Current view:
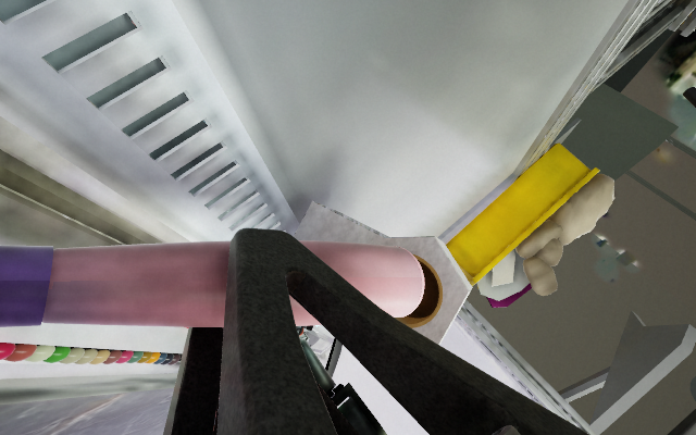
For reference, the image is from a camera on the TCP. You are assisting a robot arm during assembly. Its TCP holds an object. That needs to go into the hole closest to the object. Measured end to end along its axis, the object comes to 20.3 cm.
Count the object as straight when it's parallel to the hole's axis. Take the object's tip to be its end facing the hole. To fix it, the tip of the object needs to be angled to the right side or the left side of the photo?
It needs to be angled to the left side.
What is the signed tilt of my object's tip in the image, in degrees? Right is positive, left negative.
22°
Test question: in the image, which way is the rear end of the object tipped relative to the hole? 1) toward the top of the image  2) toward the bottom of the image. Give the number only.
2
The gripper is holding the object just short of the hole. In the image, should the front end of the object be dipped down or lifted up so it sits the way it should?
down
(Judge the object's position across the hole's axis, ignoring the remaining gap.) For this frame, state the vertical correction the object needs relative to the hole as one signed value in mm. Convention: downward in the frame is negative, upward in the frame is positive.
-4.6 mm
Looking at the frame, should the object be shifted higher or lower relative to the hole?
Lower
